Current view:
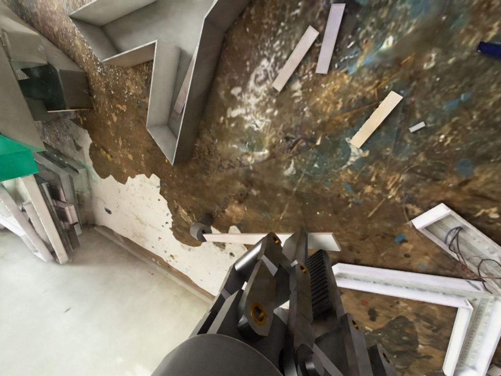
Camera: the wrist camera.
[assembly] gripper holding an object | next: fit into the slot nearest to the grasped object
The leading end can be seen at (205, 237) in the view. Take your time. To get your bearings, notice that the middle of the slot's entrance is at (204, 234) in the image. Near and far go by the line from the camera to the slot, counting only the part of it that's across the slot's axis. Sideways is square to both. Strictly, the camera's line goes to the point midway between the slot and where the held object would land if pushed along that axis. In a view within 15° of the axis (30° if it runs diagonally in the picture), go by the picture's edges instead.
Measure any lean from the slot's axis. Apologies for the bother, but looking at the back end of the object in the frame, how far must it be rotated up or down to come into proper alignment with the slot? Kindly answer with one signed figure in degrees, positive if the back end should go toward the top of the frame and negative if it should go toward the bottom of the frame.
-10.2°
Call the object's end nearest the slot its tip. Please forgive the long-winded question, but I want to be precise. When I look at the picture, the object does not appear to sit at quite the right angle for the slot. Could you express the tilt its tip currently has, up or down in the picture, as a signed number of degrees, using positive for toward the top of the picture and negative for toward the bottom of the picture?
-10.2°
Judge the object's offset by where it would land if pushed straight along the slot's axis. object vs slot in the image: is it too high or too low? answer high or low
low
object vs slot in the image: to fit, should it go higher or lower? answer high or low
high
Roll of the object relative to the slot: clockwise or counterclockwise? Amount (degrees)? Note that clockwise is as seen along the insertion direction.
Hard to tell from this view: probably between 6.0° clockwise and 27.0° counterclockwise. I'd look again from closer, or from another side.
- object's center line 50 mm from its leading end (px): (216, 237)
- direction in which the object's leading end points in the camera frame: [-0.58, 0.20, 0.79]
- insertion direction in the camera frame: [-0.55, 0.03, 0.84]
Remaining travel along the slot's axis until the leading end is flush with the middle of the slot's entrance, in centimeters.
Can't tell exactly from this far: roughly 0.00 to 2.80 cm. A closer look would help.
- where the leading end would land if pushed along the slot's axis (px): (203, 236)
